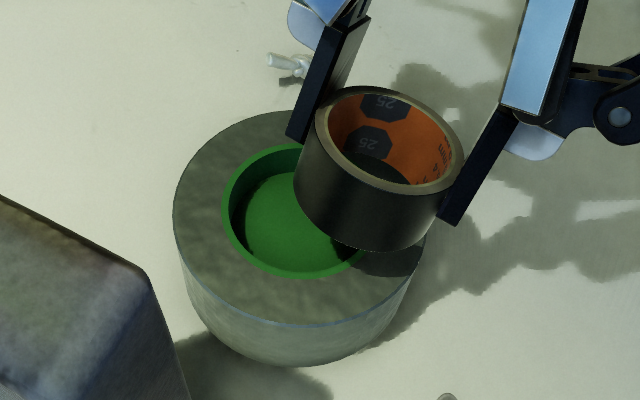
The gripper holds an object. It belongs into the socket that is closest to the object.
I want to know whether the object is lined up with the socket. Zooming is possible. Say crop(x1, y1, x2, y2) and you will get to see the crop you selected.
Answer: crop(190, 0, 580, 390)
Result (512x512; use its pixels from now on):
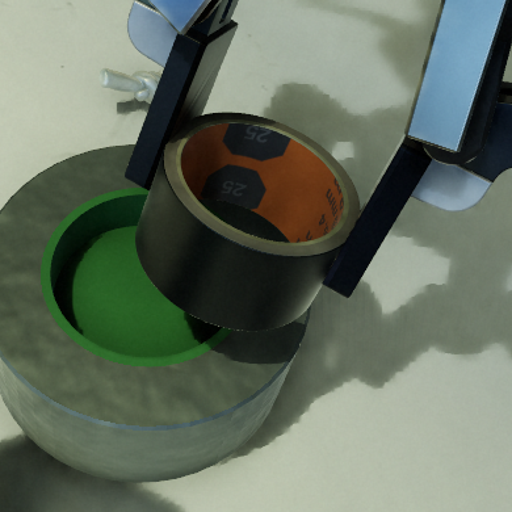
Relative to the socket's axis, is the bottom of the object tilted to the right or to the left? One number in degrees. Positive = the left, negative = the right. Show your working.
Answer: Bottom at (227, 255)
20 mm back along its center line: (255, 196)
If it were straight, that would be at (239, 206)
The difference has a component of 14.7 px to the right
At about 4.49 px/mm, that's 14.7 / 4.49 = 3.3 mm
Its top leans asin(3.3 / 20) = 9° that way, so its bottom points to the left
Final answer: 9
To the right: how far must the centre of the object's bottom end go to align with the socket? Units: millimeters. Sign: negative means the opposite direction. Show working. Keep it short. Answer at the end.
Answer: Bottom at (227, 255), socket at (146, 271)
Gap along the axis ≈ 21.0 mm
Pushed straight in, it lands at (216, 299)
Its miss has a component of 73.6 px to the right
Scale that way ≈ 3.79 px/mm
Offset = 73.6 / 3.79 = 19.4 mm
Final answer: -19.4
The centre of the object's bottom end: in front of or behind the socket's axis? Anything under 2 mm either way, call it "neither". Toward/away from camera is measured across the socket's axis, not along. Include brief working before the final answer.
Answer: Bottom at (227, 255), socket at (146, 271)
Gap along the axis ≈ 21.0 mm
Pushed straight in, it lands at (216, 299)
Its miss has a component of 16.1 px toward the viewer
Scale that way ≈ 3.23 px/mm
Offset = 16.1 / 3.23 = 5.0 mm
Final answer: in front
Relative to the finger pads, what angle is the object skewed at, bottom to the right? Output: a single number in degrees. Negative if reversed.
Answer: -1
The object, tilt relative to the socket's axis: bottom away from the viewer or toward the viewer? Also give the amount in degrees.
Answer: toward, 12°
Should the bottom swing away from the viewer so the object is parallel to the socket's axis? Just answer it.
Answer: yes
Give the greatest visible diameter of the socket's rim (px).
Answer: 191 px
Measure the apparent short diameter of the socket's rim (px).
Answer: 162 px
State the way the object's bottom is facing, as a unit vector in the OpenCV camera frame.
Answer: [-0.27, 0.66, 0.70]
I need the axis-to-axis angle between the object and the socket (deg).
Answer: 15°
